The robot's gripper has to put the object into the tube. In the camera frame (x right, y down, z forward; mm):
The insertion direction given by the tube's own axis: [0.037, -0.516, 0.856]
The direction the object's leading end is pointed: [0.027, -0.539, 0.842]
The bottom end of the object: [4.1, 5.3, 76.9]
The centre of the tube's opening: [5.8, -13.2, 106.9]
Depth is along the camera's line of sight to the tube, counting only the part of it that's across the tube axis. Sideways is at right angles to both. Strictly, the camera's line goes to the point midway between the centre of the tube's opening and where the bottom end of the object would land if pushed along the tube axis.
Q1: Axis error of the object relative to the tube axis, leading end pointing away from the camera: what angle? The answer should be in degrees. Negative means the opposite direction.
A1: -2
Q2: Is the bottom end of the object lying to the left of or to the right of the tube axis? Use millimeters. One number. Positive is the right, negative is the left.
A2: -0.3
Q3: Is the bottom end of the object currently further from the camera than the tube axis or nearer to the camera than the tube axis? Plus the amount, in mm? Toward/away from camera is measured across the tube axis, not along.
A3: 0.3 mm further
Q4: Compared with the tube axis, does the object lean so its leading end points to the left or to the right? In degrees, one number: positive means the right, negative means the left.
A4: -1
